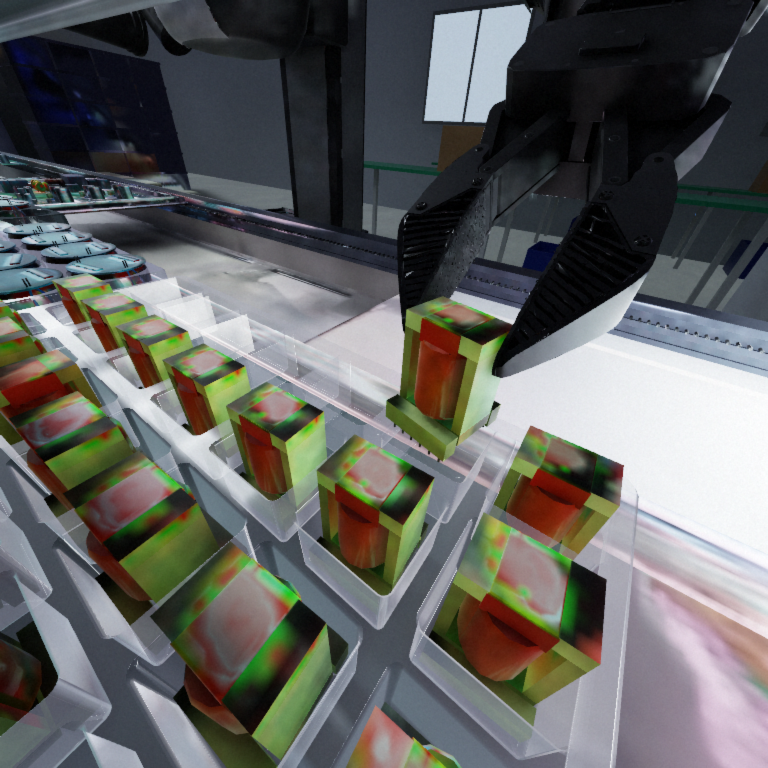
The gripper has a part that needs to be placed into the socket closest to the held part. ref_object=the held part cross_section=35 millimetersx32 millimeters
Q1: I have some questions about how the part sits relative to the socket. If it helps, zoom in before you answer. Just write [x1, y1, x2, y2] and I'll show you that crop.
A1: [300, 280, 540, 520]
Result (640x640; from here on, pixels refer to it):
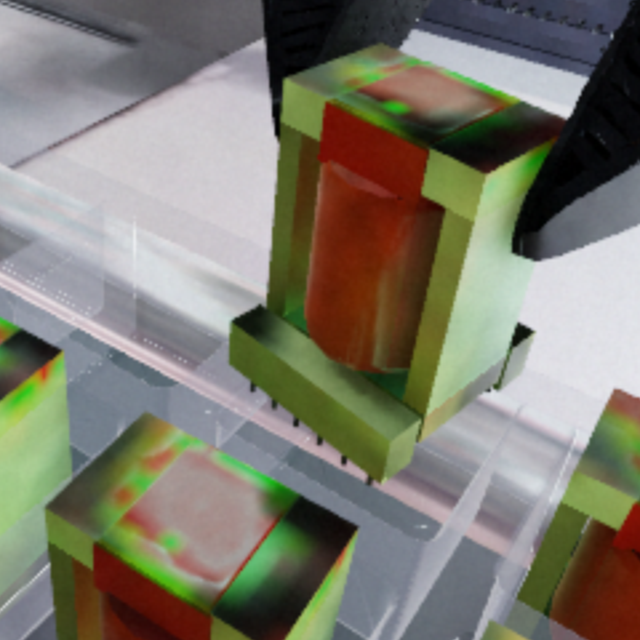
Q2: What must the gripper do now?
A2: Twist the part 12 degrees counterclockwise, as seen from its top. Then slide it straight in.
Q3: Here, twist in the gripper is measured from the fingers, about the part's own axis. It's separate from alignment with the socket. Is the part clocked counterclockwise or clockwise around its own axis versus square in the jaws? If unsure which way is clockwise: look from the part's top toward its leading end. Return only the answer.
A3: Clockwise
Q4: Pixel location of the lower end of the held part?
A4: (371, 390)
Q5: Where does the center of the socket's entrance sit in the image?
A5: (373, 404)
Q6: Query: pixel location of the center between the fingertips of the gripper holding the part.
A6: (394, 201)
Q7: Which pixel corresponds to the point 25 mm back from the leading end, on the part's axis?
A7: (394, 269)
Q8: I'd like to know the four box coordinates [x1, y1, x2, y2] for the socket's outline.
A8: [205, 299, 532, 548]
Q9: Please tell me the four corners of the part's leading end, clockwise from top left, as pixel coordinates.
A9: (248, 390), (372, 313), (492, 391), (369, 487)
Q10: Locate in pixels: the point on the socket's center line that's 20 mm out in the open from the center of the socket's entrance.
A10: (395, 311)
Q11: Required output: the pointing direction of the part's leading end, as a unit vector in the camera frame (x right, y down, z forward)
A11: [-0.03, 0.79, 0.61]
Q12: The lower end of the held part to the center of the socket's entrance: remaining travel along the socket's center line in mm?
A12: 3.5 mm
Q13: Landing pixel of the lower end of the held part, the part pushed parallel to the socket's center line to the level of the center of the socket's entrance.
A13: (367, 406)
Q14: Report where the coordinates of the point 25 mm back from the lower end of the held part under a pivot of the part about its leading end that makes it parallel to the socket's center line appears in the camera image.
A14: (398, 267)
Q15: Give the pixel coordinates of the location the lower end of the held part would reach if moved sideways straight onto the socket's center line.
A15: (377, 389)
